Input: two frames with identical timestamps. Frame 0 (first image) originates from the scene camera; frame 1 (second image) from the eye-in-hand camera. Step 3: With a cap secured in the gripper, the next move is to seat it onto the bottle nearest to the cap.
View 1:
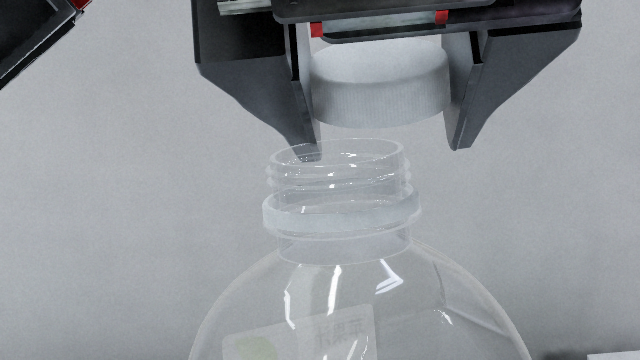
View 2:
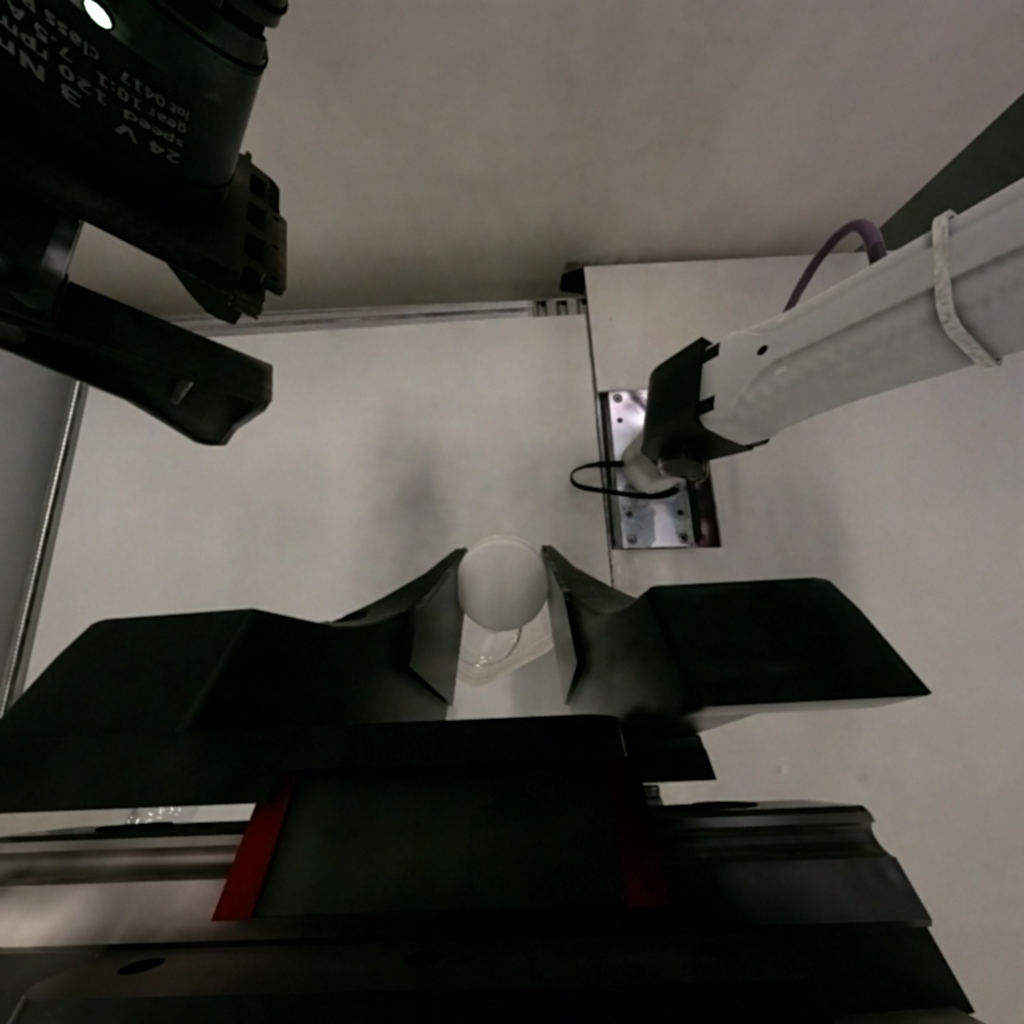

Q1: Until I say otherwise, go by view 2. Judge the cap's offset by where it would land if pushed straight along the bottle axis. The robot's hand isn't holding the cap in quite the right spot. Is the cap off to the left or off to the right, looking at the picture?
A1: It's off to the right.

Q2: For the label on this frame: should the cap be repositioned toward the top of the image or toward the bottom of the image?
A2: Bottom

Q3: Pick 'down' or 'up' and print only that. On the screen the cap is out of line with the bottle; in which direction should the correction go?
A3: down

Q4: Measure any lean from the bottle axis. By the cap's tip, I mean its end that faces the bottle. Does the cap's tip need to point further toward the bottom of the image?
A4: Yes

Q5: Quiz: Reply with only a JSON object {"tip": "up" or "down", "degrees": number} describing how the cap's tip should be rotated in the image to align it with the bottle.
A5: {"tip": "down", "degrees": 11}

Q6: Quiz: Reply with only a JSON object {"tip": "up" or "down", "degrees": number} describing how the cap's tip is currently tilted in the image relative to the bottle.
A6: {"tip": "up", "degrees": 11}
